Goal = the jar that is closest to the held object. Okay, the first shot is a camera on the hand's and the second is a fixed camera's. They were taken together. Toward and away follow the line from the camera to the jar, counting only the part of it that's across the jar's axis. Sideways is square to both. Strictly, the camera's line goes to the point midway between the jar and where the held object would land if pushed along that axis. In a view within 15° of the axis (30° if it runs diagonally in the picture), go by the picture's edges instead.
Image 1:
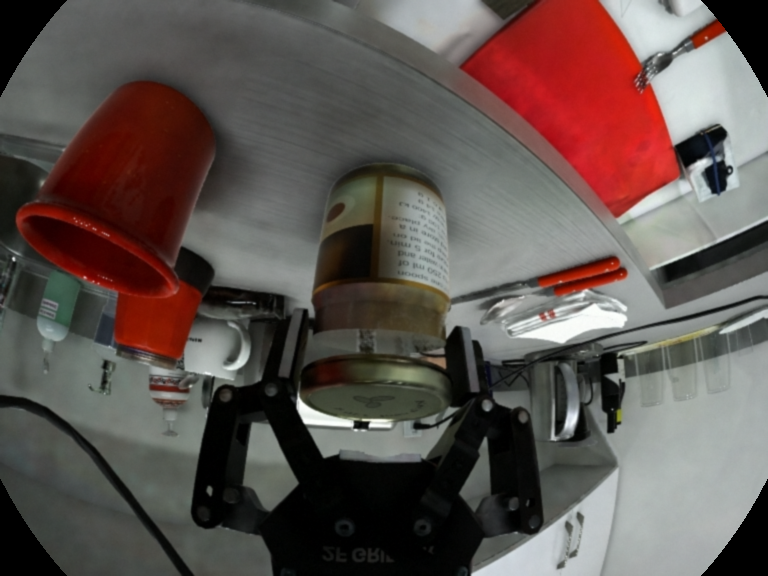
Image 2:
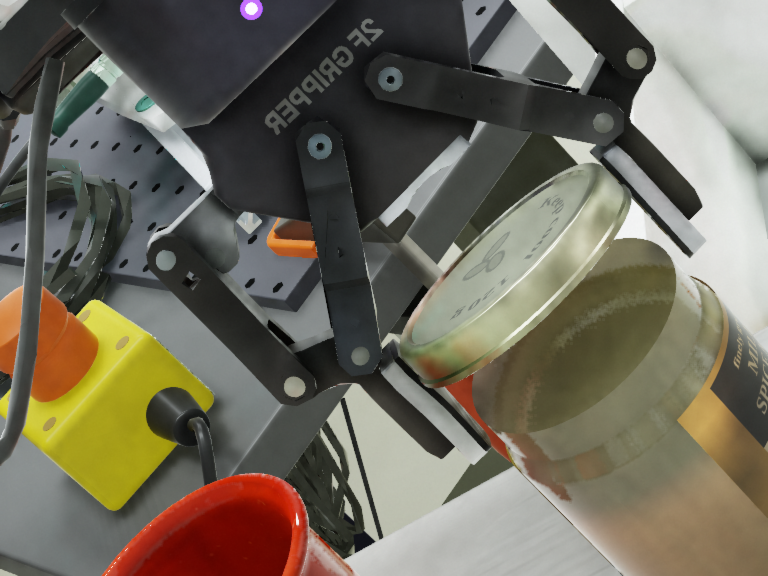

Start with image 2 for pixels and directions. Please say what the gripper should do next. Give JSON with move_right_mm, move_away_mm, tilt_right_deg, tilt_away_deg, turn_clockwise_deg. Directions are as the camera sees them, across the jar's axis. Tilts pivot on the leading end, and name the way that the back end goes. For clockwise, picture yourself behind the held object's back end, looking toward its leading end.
{"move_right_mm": 0.4, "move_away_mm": 0.6, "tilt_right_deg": 1, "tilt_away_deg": -17, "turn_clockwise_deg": 0}
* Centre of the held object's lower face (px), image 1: (376, 385)
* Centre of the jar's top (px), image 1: (379, 344)
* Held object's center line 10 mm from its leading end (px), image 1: (375, 404)
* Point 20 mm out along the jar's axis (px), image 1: (377, 383)
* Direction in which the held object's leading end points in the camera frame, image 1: [0.02, -0.79, 0.62]
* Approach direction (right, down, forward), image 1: [0.04, -0.93, 0.36]
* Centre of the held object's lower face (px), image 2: (526, 287)
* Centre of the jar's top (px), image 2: (572, 333)
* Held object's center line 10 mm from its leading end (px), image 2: (500, 260)
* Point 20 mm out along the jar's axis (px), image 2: (528, 287)
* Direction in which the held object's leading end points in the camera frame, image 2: [0.68, 0.70, 0.20]
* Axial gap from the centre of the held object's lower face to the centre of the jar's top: 20.8 mm
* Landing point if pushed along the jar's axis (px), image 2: (571, 335)
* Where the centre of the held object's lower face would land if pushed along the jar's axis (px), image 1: (378, 344)
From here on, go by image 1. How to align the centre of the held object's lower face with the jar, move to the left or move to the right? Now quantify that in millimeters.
Right, 0.5 mm
